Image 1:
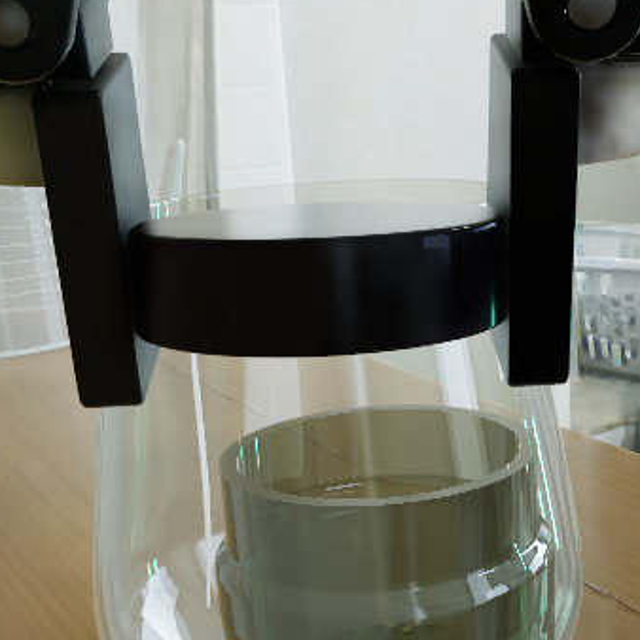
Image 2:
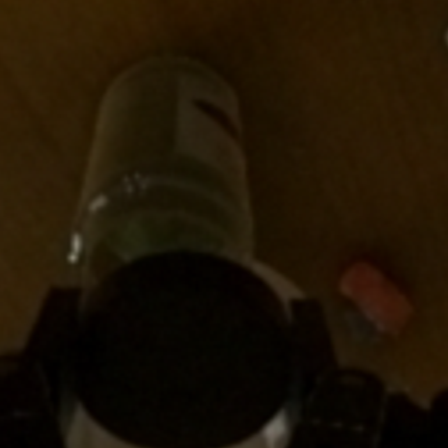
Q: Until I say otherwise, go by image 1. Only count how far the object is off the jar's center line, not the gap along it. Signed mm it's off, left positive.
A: 5.4 mm
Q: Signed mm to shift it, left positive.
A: -5.4 mm
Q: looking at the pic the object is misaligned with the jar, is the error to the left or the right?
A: to the left
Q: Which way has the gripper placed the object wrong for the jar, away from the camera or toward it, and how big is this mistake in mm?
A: Away from the camera, 2.2 mm.
